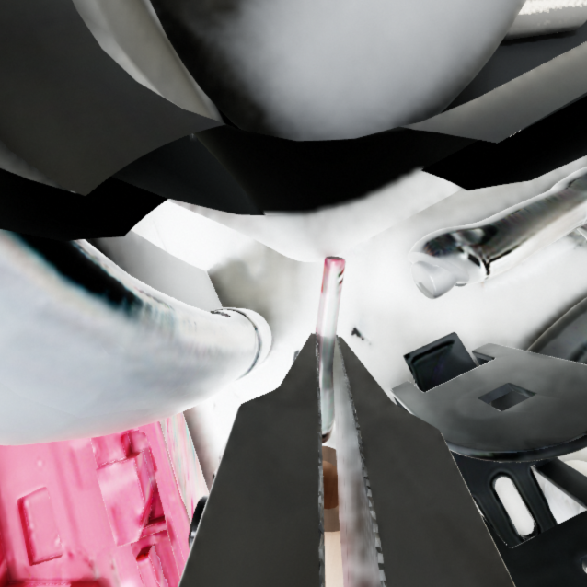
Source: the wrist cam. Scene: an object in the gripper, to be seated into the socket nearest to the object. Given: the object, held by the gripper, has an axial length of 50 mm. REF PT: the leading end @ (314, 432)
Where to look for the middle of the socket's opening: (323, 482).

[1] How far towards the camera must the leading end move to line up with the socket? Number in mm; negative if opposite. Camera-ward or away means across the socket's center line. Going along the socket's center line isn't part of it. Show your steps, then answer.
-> Leading end at (314, 432), socket at (323, 482)
Gap along the axis ≈ 3.7 mm
Pushed straight in, it lands at (313, 442)
Its miss has a component of 36.3 px farther from the camera
Scale that way ≈ 3.73 px/mm
Offset = 36.3 / 3.73 = 9.7 mm
So: +9.7

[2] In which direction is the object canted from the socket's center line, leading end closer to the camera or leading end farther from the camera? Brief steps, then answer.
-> If it were straight, the object would be seen about 40° from end-on
It's seen about 50° from end-on
Its back end leans 50 - 40 = 10° farther from the camera, so its leading end points closer to the camera
So: Closer

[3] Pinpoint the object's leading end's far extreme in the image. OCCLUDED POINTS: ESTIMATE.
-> (317, 420)

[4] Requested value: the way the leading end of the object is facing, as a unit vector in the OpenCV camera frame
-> [-0.11, 0.99, 0.13]

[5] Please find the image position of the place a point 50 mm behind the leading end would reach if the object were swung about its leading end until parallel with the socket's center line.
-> (337, 266)
